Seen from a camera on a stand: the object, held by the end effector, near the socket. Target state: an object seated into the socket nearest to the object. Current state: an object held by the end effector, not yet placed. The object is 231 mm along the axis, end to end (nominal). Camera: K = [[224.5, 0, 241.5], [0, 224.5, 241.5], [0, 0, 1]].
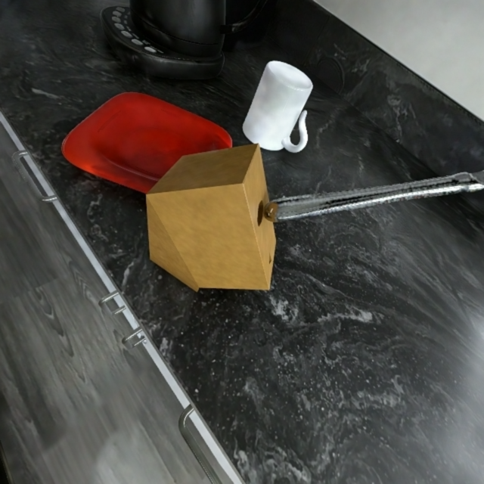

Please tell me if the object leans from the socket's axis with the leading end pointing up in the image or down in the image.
down

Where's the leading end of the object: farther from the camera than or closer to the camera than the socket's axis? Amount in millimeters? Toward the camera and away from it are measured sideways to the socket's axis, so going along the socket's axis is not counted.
Unclear from this view: somewhere between 4.0 mm closer and 8.0 mm farther. A closer look or another angle would help.

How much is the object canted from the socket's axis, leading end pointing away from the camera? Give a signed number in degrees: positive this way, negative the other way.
-5

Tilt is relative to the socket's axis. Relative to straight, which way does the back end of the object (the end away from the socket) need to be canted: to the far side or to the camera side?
Camera side
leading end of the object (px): (263, 212)
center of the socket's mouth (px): (260, 212)
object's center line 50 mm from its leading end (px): (343, 200)
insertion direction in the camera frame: [-0.95, 0.03, 0.30]
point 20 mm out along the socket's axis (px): (292, 210)
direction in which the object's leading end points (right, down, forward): [-0.97, 0.12, 0.23]

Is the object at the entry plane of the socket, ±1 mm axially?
yes
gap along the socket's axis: 0.4 mm
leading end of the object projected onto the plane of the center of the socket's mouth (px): (262, 212)
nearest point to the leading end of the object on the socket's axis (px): (261, 212)
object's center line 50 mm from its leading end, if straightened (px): (345, 206)
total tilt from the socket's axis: 7°
